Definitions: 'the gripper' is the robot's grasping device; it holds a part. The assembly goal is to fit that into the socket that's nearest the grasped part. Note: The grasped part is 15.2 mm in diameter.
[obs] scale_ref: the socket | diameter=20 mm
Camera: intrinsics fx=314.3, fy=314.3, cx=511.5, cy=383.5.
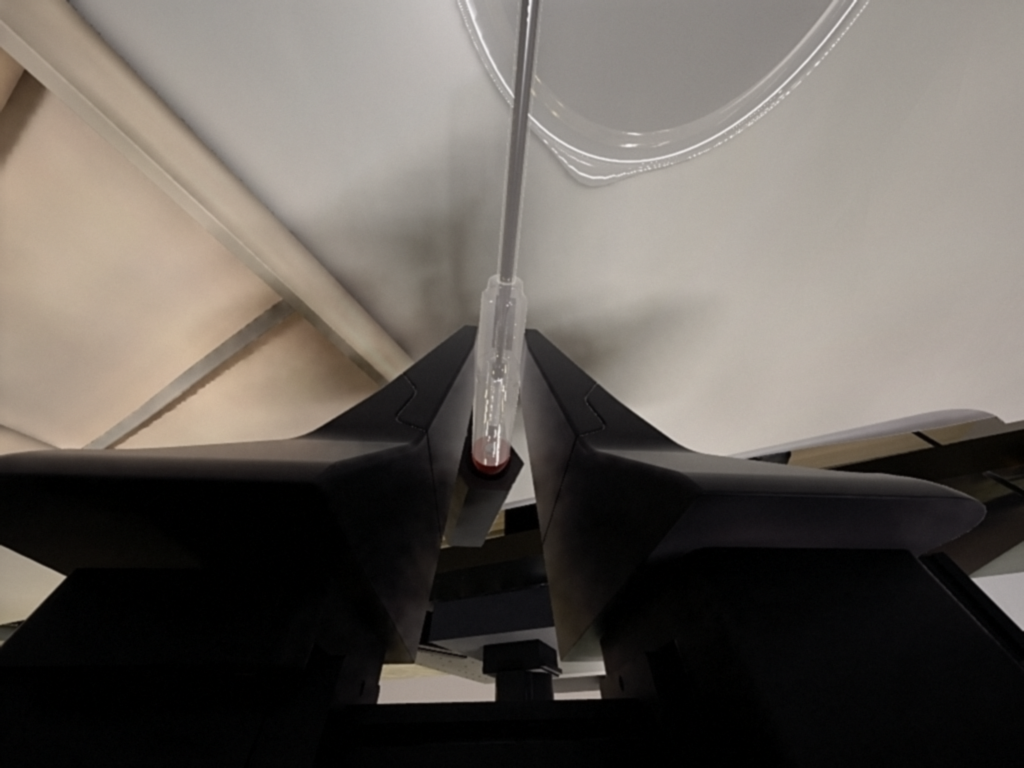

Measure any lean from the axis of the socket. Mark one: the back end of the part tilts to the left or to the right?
left
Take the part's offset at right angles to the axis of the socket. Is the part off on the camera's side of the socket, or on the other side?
the camera's side
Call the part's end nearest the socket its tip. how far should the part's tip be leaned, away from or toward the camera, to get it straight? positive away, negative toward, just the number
-3°
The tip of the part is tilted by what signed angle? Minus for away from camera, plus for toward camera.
-3°
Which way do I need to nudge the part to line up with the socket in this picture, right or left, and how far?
Left, 1.2 mm
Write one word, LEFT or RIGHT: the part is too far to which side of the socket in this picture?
RIGHT
